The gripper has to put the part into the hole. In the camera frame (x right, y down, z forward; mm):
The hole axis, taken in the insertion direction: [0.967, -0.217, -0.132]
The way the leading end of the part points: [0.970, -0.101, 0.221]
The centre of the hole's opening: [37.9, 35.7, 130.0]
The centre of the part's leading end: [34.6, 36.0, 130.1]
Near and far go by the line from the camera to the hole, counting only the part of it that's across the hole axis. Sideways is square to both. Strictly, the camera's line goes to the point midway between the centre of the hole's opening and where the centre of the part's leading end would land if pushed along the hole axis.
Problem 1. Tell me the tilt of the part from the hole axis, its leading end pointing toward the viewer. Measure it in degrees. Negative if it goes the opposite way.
-21
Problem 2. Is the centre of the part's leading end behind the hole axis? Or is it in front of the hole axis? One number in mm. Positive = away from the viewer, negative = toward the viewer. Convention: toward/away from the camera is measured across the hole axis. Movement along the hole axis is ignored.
0
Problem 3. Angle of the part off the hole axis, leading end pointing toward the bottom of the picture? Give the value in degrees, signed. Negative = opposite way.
0
